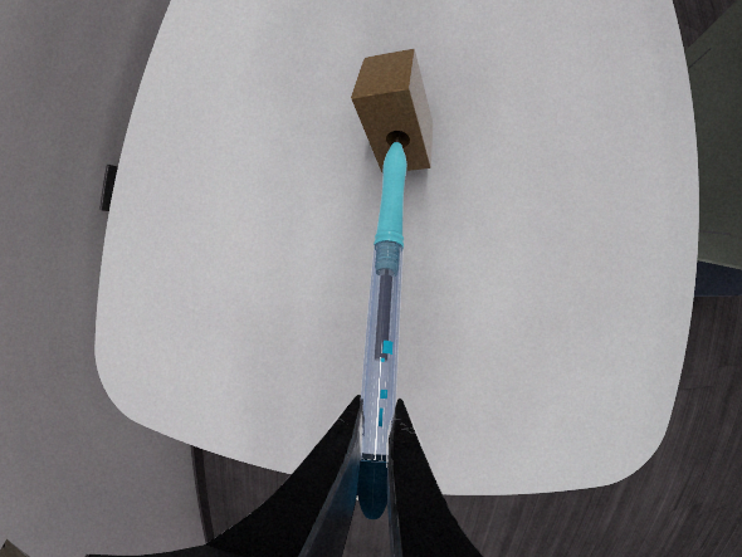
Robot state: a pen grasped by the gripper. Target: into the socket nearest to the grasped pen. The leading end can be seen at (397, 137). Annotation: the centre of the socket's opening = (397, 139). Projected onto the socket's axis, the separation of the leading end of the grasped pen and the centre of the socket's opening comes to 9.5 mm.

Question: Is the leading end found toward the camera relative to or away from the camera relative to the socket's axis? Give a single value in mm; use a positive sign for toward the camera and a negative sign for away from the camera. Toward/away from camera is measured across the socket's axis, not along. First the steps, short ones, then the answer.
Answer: Leading end at (397, 137), socket at (397, 139)
Gap along the axis ≈ 9.5 mm
Pushed straight in, it lands at (399, 123)
Its miss has a component of 15.8 px toward the camera
Scale that way ≈ 1.63 px/mm
Offset = 15.8 / 1.63 = 9.7 mm
Answer: 9.7
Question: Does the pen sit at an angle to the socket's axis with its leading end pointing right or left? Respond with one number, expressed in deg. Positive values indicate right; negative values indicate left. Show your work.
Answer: Leading end at (397, 137)
50 mm back along its center line: (389, 235)
If it were straight, that would be at (383, 233)
The difference has a component of 5.8 px right
At about 2.86 px/mm, that's 5.8 / 2.86 = 2.0 mm
Its rear end leans asin(2.0 / 50) = 2° that way, so its leading end points left
Answer: -2
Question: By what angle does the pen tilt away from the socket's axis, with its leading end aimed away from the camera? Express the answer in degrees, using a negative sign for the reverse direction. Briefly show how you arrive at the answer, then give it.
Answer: If it were straight, the pen would be seen about 42° from end-on
It's seen about 43° from end-on
Its rear end leans 43 - 42 = 1° away from the camera, so its leading end points toward the camera
Answer: -1
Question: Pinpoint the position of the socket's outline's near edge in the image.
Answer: (399, 130)
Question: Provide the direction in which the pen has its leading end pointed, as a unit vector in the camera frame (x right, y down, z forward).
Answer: [0.03, -0.83, 0.55]
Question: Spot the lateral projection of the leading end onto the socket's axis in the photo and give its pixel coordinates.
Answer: (396, 153)
